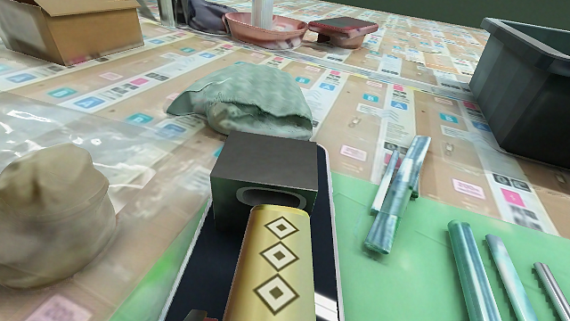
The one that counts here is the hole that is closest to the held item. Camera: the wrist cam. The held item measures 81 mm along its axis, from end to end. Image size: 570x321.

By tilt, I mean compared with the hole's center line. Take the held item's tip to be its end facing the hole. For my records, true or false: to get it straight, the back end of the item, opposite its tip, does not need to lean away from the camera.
False

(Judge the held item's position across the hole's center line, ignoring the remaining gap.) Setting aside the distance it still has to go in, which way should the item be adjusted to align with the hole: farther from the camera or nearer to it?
Farther

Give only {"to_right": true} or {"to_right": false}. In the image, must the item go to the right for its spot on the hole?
{"to_right": false}
